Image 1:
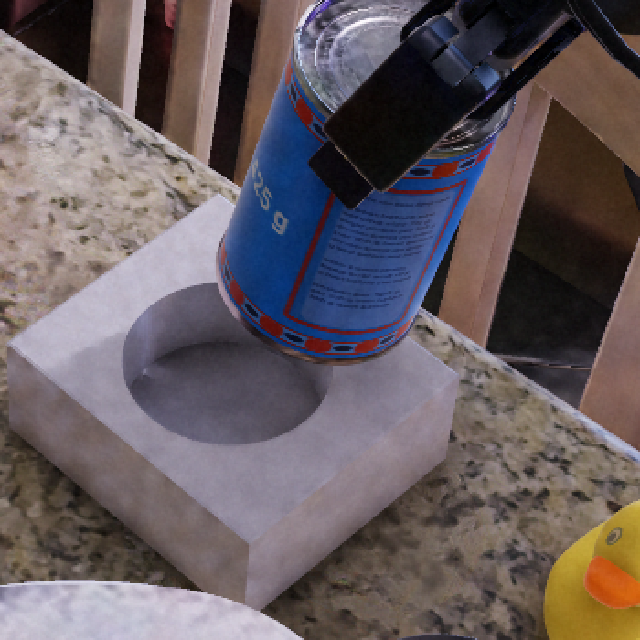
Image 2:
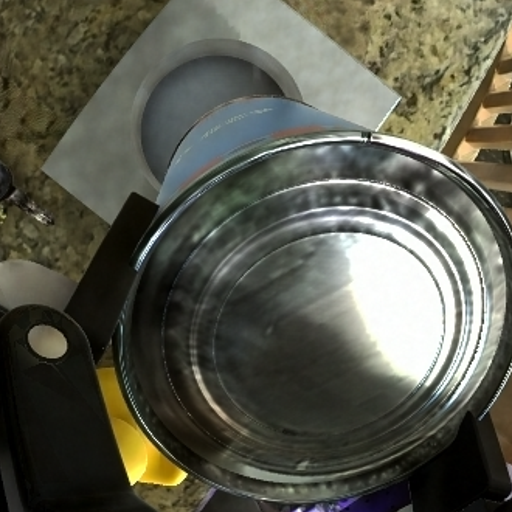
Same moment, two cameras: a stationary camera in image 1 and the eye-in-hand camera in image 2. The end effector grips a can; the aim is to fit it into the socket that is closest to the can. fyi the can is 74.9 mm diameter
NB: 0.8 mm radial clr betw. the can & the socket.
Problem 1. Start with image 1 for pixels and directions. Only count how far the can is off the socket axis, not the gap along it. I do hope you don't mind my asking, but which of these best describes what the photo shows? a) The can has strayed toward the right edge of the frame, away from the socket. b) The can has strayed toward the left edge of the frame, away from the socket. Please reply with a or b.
a
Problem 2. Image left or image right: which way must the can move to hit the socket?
Image left
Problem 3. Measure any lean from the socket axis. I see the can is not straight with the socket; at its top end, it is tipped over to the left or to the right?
It is tipped to the right.
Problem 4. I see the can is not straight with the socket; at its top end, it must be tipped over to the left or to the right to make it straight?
It must be tipped to the left.
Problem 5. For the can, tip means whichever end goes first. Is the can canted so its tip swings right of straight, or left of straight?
Left
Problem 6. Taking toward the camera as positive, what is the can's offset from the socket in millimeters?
-14.9 mm
